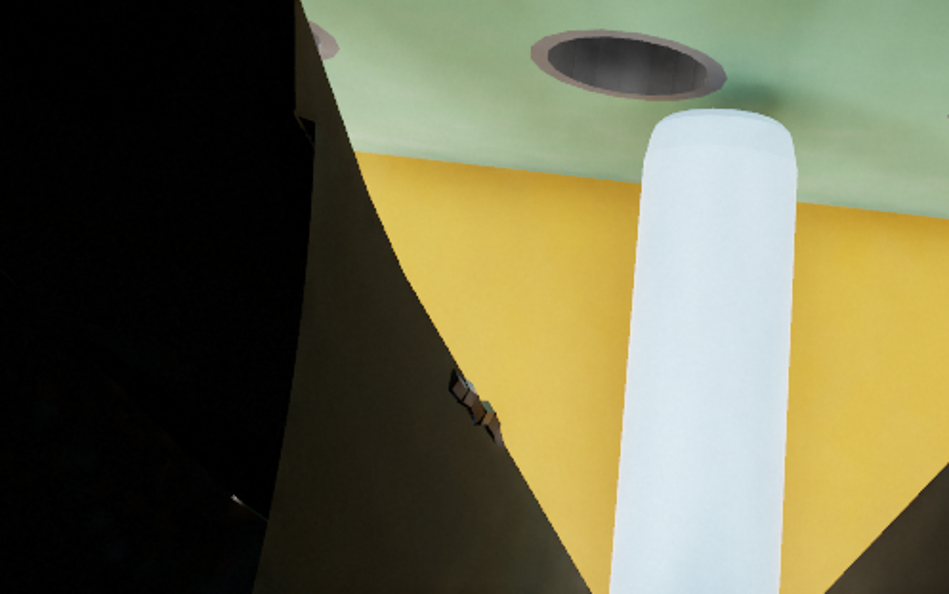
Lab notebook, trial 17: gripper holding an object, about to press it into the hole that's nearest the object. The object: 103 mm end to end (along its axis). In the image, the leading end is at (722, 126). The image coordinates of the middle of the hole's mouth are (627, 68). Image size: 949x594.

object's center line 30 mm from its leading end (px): (701, 473)
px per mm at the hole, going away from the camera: 4.0
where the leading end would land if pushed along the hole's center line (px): (727, 88)
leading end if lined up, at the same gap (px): (622, 107)

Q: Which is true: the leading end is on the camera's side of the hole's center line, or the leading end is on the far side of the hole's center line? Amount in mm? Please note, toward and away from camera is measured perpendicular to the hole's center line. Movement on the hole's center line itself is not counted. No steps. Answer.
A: far side, 2.0 mm

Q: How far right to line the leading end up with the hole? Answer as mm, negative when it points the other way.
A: -9.0

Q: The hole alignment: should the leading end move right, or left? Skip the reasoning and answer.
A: left
